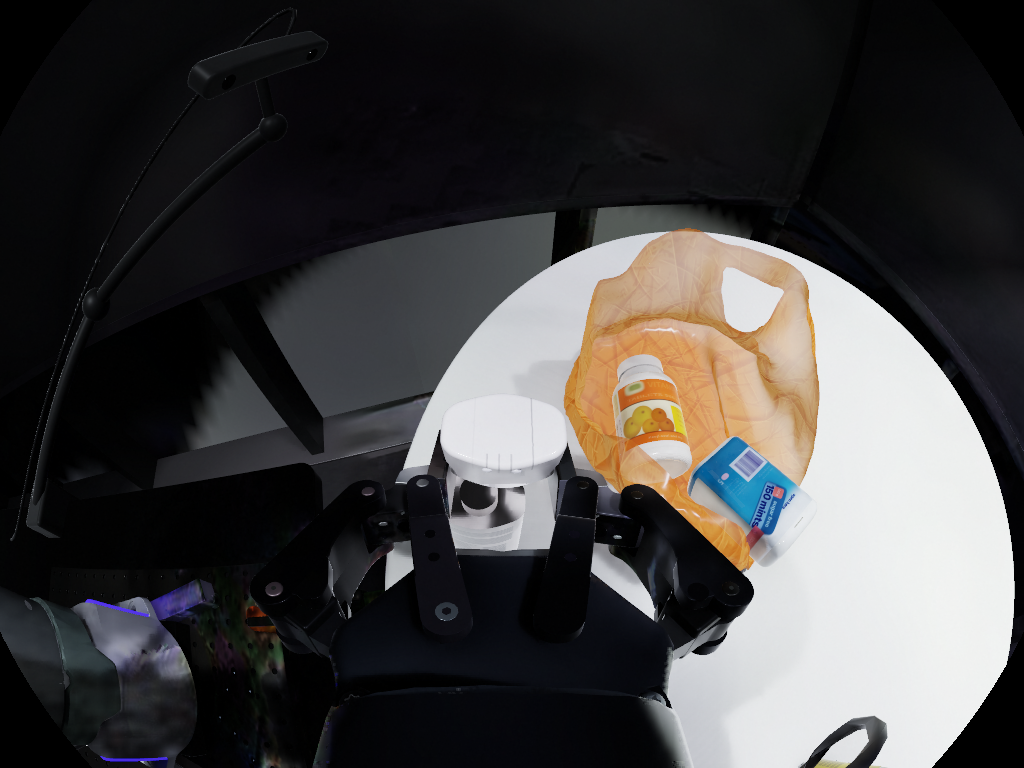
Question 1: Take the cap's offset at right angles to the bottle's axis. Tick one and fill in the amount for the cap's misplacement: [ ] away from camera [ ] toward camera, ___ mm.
Away from camera, 5.1 mm
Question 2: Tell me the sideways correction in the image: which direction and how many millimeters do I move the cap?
Left, 11.4 mm
